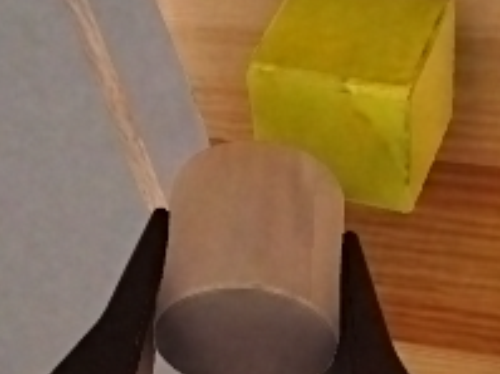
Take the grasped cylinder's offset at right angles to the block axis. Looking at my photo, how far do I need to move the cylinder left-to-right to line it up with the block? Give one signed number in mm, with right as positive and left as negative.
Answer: +6.6 mm
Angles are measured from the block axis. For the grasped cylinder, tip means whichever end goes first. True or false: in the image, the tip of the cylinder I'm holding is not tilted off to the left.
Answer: False
